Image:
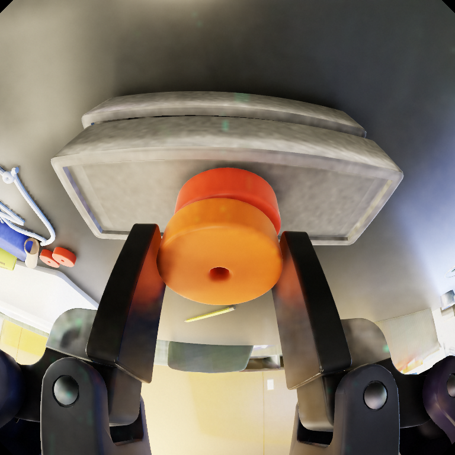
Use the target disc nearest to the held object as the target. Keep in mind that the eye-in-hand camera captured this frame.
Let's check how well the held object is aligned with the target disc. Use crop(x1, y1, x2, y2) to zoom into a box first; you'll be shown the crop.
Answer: crop(140, 120, 350, 330)
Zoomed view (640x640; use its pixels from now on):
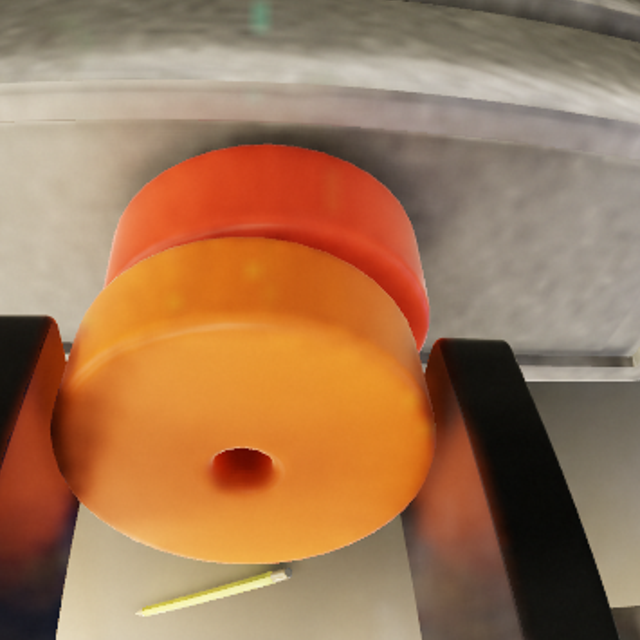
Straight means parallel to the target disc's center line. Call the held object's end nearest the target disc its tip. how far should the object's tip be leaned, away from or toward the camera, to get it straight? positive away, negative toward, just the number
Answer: -13°
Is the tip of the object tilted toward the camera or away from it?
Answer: away
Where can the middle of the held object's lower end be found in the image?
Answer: x=244, y=379
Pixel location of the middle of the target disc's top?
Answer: x=264, y=345
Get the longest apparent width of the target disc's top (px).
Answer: 332
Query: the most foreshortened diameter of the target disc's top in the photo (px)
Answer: 197
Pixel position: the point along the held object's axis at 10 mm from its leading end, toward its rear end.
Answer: x=242, y=459
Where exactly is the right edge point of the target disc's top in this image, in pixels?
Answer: x=428, y=348
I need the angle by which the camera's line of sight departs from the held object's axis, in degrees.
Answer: 45
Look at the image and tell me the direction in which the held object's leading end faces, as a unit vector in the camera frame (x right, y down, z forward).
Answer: [-0.01, -0.64, 0.77]
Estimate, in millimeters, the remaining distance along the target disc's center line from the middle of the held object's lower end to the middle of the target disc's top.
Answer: 3.9 mm
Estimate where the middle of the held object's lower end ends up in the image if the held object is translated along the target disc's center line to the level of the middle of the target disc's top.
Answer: x=245, y=346
